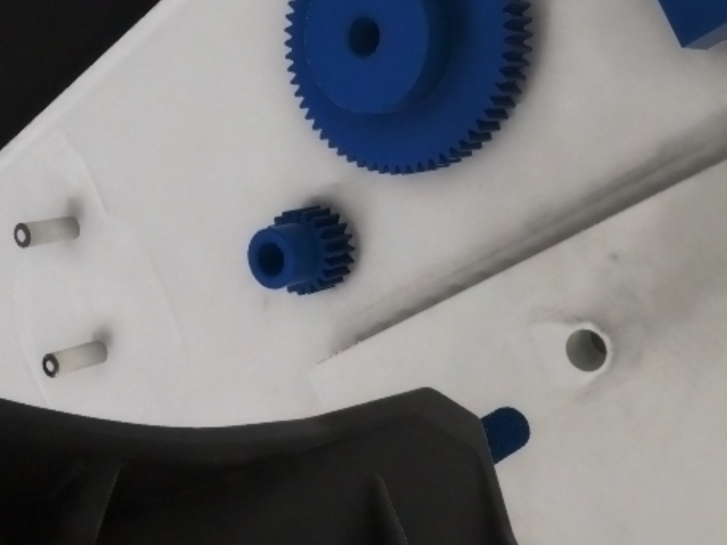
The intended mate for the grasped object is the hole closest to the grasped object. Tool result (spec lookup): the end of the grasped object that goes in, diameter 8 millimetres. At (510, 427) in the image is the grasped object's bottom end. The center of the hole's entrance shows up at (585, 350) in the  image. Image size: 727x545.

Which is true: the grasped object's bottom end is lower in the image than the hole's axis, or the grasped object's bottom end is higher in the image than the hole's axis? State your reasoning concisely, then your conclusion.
Leading end at (510, 427), hole at (585, 350)
Gap along the axis ≈ 31.9 mm
Pushed straight in, it lands at (579, 382)
Its miss has a component of 32.7 px down in the image
Scale that way ≈ 4.59 px/mm
Offset = 32.7 / 4.59 = 7.1 mm
=> Lower
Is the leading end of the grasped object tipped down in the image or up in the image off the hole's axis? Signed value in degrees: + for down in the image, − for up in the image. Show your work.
Leading end at (510, 427)
10 mm back along its center line: (483, 444)
If it were straight, that would be at (484, 444)
The difference has a component of 0.2 px up in the image
At about 5.43 px/mm, that's 0.2 / 5.43 = 0.0 mm
Its rear end leans asin(0.0 / 10) = 0° that way
=> 0
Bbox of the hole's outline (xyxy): [566, 329, 605, 371]
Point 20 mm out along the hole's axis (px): (545, 374)
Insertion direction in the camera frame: [0.54, -0.15, 0.83]
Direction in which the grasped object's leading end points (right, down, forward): [0.57, -0.14, 0.81]
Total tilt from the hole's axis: 2°
